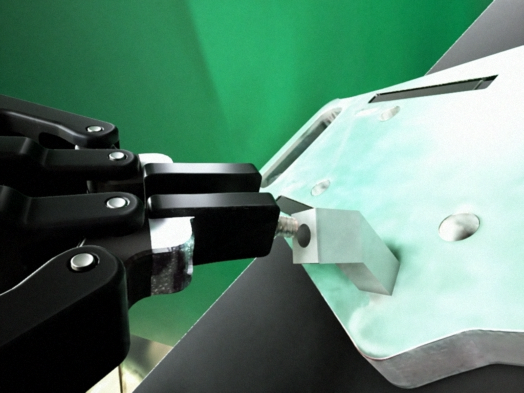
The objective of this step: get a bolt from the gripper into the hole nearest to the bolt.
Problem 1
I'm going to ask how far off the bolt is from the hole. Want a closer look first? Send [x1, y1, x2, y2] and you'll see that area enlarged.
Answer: [240, 180, 340, 280]
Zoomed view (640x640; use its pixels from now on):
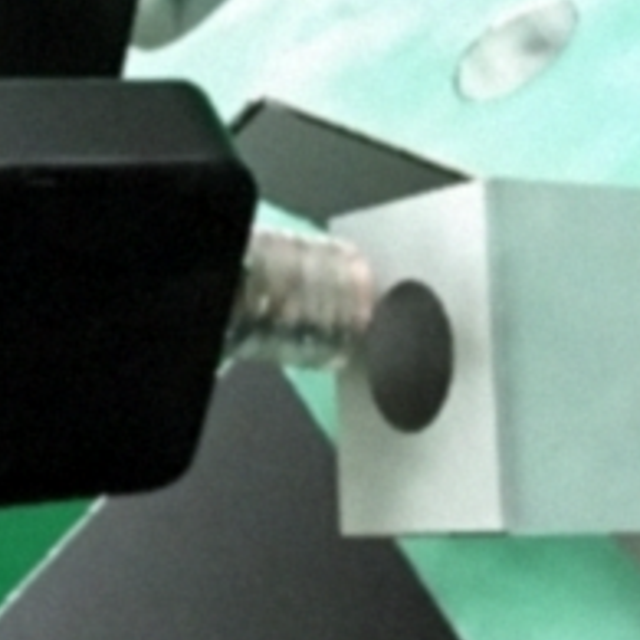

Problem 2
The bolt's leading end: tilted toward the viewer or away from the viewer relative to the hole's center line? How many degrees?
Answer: Away, 6°

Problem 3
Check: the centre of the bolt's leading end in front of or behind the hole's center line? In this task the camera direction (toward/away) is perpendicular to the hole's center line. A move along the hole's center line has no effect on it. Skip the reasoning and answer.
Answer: Behind

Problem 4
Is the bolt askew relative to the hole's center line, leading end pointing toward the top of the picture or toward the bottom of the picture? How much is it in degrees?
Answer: Down, 6°

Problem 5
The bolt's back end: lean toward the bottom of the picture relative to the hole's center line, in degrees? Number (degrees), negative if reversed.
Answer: -6

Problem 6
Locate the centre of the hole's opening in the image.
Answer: x=408, y=356

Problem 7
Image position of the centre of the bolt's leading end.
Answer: x=329, y=305

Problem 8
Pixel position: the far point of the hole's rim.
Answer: x=365, y=354

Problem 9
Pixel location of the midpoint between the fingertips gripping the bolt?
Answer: x=158, y=182

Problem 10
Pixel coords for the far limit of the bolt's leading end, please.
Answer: x=288, y=304

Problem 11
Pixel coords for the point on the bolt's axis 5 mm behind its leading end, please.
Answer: x=259, y=294

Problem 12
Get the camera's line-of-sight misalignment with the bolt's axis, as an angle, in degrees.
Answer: 52°

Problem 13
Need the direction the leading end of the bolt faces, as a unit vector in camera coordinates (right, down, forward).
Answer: [0.82, 0.18, 0.54]

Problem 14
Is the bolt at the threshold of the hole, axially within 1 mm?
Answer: Yes

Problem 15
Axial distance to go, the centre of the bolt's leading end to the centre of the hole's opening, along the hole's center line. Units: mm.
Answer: 1 mm

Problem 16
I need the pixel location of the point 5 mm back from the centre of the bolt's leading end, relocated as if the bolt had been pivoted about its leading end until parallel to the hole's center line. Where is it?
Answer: x=253, y=302

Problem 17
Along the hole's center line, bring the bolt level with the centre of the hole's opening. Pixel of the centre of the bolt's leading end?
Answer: x=340, y=306
